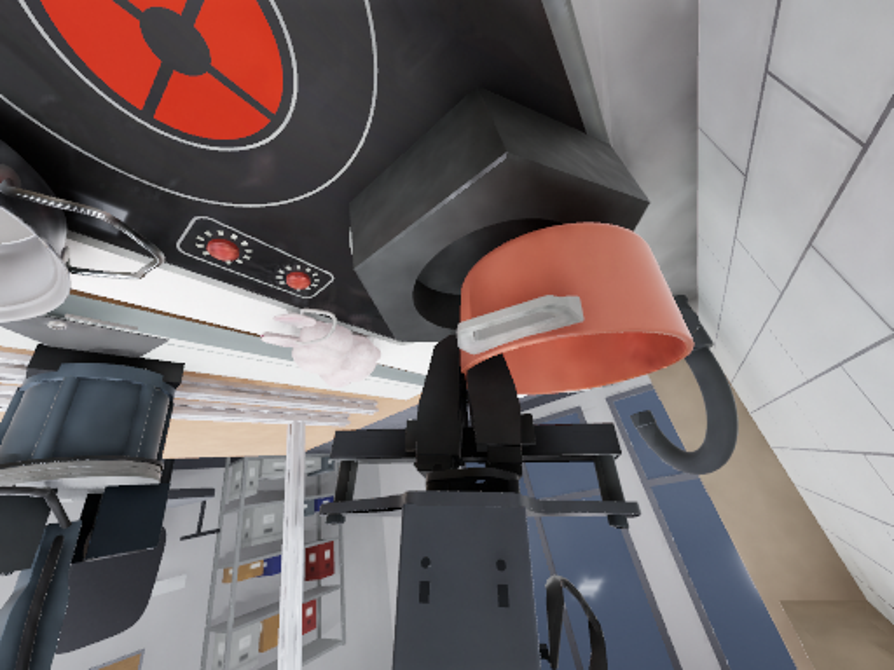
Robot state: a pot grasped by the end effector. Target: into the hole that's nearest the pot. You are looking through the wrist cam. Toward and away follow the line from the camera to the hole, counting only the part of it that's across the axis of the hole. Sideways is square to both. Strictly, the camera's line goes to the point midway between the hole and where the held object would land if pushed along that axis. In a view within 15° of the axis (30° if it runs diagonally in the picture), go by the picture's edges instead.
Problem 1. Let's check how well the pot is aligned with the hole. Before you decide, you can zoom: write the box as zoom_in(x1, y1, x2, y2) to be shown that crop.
zoom_in(330, 0, 880, 550)
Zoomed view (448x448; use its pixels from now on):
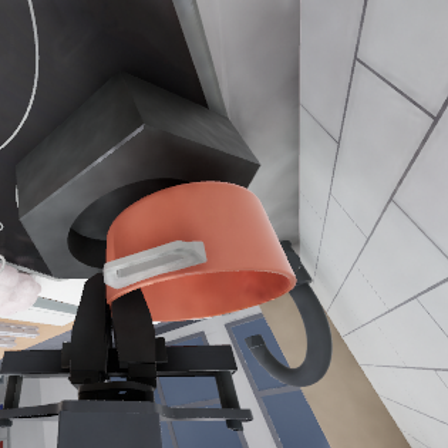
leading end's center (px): (177, 228)
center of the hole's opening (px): (137, 234)
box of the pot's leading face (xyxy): [109, 178, 255, 257]
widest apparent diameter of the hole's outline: 148 px
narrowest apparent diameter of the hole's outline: 80 px
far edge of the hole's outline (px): (151, 261)
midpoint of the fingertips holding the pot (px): (110, 281)
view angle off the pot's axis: 60°
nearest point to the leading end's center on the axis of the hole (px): (140, 243)
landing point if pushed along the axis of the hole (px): (173, 218)
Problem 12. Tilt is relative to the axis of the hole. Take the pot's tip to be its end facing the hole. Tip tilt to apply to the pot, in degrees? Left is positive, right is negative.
+9°
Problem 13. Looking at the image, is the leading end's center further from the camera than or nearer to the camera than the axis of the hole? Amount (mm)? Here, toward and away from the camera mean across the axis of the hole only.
nearer, 1.1 mm
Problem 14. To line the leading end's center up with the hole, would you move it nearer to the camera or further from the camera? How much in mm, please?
further, 1.1 mm
